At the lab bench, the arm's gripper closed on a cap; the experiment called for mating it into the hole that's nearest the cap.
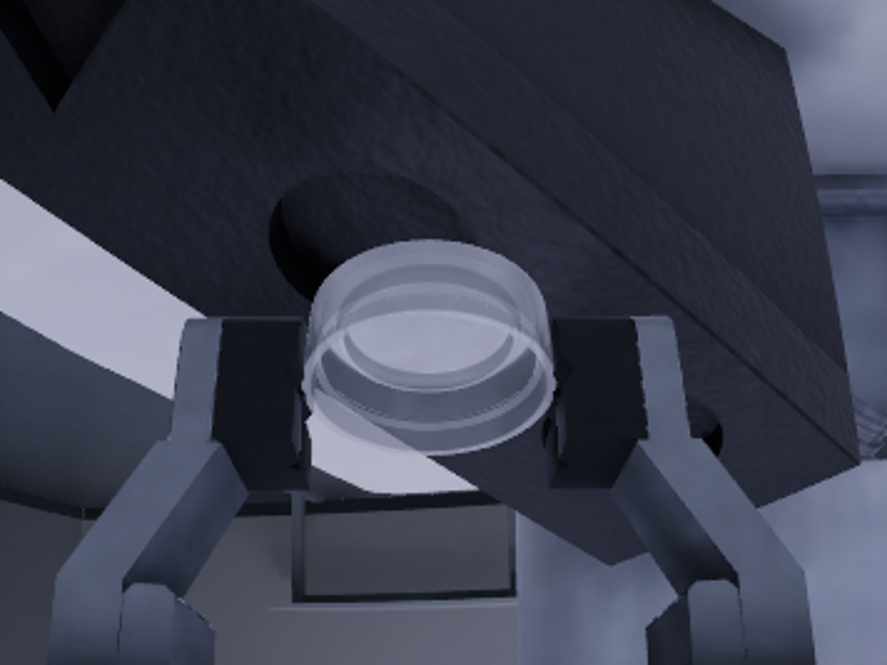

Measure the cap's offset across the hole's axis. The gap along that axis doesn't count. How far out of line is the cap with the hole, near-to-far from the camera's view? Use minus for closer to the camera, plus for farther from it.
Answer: -7.1 mm

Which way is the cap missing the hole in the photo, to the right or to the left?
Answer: It's missing it to the right.

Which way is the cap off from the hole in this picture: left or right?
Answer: right

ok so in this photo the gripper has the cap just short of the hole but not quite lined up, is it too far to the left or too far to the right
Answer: too far to the right

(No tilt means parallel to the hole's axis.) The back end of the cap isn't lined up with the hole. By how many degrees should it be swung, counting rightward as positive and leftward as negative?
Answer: -10°

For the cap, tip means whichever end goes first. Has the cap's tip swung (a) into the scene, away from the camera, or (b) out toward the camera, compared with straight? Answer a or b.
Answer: b
